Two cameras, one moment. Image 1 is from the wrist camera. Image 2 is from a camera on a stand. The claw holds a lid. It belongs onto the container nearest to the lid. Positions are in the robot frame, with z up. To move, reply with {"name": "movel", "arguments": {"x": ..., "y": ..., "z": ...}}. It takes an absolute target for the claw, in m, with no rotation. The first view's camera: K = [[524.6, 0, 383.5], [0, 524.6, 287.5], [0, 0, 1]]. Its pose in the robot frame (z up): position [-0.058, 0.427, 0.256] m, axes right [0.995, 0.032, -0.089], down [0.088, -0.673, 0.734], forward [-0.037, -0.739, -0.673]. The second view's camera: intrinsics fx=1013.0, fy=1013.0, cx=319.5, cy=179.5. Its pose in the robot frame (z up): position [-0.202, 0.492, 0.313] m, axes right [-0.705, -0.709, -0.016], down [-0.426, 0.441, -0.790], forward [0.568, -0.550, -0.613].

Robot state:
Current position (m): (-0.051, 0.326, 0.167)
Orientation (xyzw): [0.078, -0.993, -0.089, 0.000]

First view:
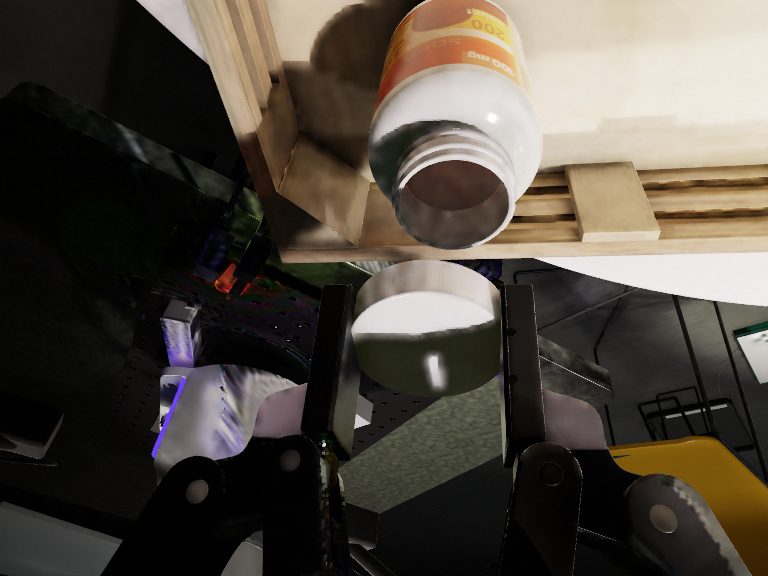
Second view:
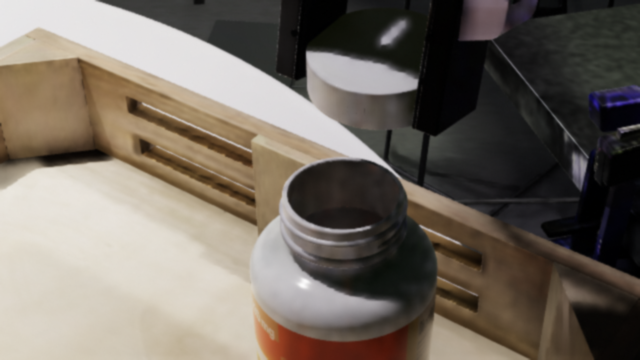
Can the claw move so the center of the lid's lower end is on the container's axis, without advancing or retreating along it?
{"name": "movel", "arguments": {"x": -0.046, "y": 0.336, "z": 0.167}}
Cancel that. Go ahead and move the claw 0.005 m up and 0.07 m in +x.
{"name": "movel", "arguments": {"x": 0.019, "y": 0.326, "z": 0.172}}
